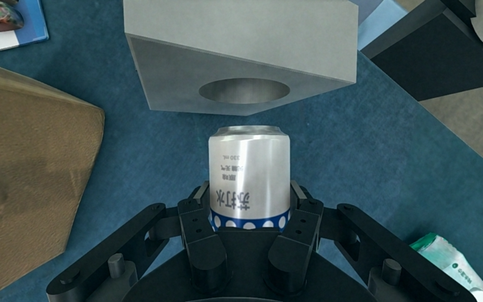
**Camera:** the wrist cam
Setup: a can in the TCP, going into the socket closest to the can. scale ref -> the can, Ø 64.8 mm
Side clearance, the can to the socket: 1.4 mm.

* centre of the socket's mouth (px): (244, 94)
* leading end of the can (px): (248, 128)
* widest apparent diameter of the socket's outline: 92 px
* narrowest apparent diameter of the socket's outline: 26 px
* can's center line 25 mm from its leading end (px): (249, 158)
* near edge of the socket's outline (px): (243, 77)
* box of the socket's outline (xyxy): [198, 77, 290, 103]
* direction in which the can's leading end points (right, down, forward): [-0.01, -1.00, -0.05]
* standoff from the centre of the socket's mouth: 25.3 mm
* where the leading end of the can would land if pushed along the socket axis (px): (248, 96)
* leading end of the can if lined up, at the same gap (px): (244, 127)
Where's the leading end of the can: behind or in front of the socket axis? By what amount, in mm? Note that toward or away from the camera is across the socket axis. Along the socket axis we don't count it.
Unclear from this view: probably between 6.0 mm behind and 18.0 mm behind. A closer look or another angle would help.
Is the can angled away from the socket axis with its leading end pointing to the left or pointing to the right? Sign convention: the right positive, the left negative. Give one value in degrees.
0
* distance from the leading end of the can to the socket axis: 9.0 mm
